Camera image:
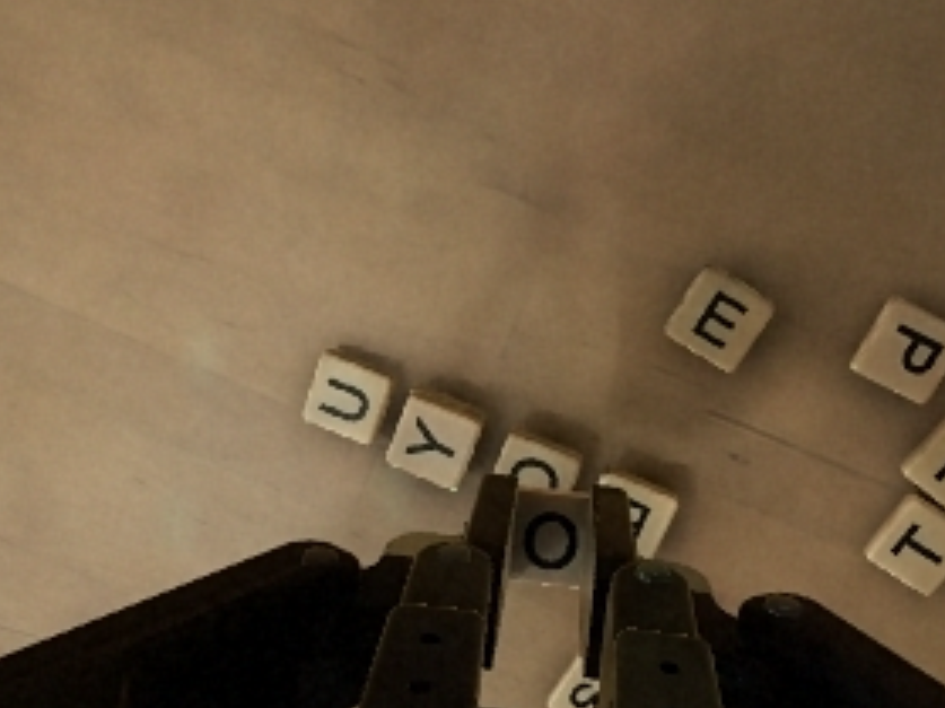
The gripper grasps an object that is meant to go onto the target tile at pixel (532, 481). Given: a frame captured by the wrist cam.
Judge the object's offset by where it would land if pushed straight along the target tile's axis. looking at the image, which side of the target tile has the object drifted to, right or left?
right
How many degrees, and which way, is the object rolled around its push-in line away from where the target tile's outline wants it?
16° counterclockwise.
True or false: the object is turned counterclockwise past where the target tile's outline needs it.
True
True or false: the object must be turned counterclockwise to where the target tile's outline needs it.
False
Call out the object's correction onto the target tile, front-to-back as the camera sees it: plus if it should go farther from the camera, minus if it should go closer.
+2.6 mm
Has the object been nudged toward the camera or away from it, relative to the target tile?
Toward it
